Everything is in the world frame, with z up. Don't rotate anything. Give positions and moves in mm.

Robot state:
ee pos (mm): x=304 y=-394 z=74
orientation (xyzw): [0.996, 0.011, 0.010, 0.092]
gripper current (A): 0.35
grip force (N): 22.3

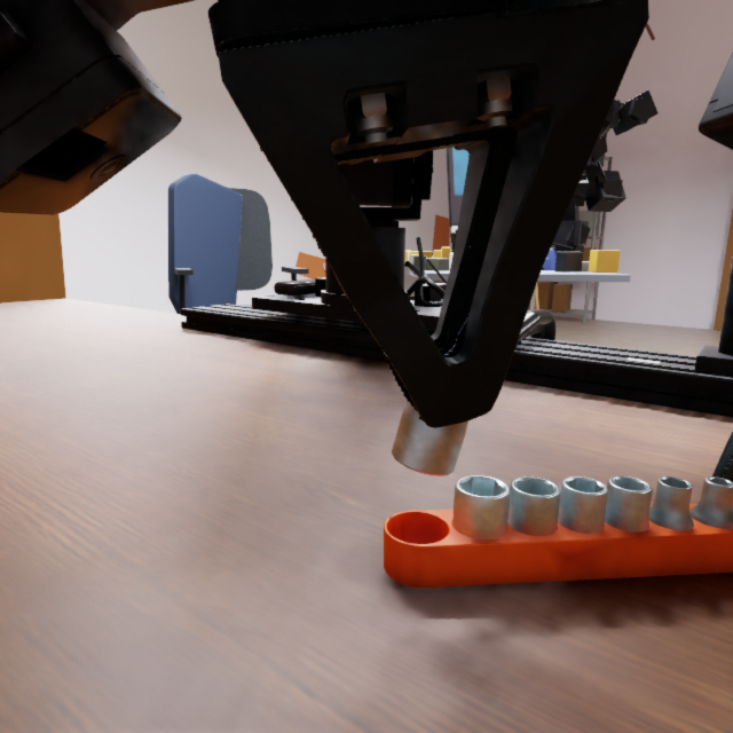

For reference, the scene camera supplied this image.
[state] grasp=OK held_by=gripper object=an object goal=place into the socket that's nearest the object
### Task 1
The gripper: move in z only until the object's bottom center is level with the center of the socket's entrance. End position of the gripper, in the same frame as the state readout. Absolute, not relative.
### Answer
x=304 y=-394 z=55
